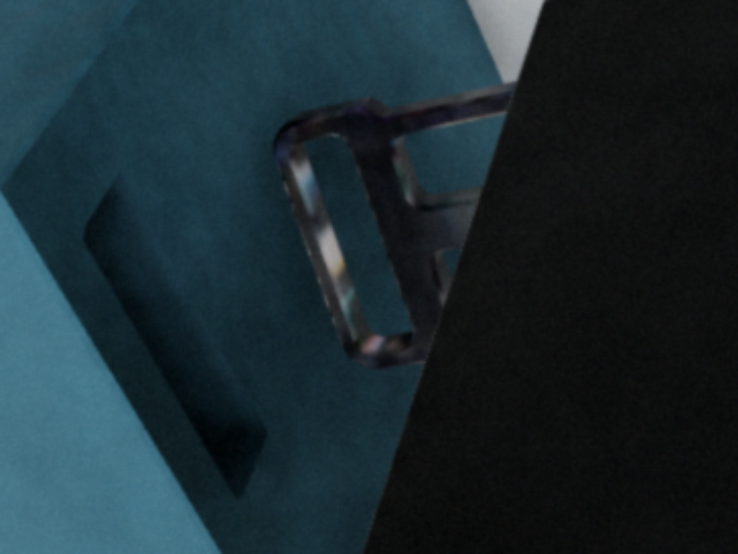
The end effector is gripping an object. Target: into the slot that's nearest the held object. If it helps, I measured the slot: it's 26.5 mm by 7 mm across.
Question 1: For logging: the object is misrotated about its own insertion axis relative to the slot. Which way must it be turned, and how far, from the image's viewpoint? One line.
counterclockwise 14 degrees
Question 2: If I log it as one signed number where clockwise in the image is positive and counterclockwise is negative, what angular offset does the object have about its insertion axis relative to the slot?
14°
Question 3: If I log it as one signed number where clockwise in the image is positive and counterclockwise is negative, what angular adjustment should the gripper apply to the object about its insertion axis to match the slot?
-14°
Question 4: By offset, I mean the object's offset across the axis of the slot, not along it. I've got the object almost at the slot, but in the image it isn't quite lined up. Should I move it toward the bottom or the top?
bottom
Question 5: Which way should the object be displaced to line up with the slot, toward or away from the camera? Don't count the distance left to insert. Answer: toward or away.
toward
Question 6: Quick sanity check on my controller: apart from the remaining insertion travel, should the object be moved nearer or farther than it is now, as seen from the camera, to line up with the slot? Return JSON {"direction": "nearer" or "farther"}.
{"direction": "nearer"}
